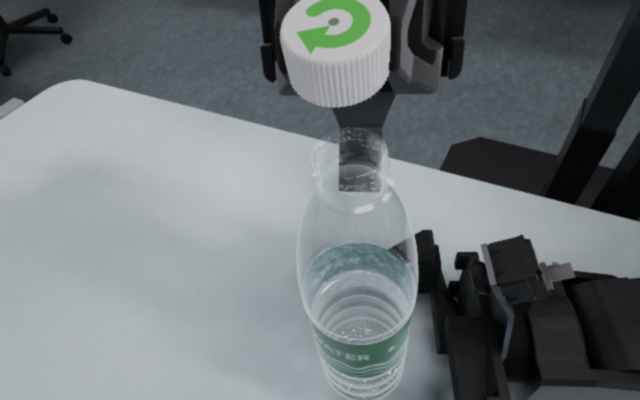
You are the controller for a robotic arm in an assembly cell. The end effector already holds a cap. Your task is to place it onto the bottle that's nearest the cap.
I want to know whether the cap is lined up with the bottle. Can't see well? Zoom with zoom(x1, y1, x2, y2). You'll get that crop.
zoom(200, 0, 450, 250)
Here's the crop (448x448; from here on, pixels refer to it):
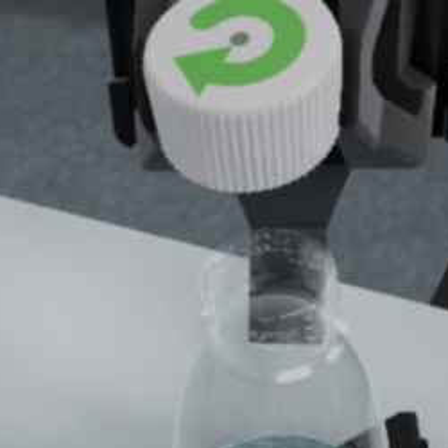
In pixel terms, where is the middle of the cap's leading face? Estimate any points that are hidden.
(248, 122)
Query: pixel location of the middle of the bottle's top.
(267, 271)
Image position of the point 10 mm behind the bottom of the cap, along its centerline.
(243, 76)
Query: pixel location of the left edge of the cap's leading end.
(159, 132)
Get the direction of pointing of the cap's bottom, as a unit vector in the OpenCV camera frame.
[0.13, 0.46, 0.88]
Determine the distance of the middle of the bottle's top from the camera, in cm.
14.7 cm
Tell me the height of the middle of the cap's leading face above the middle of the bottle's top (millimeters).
30.8
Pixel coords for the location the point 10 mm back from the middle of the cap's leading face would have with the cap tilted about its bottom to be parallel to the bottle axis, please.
(244, 68)
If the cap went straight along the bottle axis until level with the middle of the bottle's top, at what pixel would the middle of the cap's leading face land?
(258, 255)
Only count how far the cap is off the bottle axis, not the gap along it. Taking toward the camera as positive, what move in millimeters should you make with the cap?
4.9 mm
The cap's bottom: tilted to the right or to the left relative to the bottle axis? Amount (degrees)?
2° right
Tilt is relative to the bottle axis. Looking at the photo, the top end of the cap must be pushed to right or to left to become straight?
right
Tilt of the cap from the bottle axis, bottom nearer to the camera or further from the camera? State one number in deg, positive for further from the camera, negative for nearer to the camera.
12
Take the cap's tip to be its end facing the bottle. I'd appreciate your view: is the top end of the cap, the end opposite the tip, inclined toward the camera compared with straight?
Yes
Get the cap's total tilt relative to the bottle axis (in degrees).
12
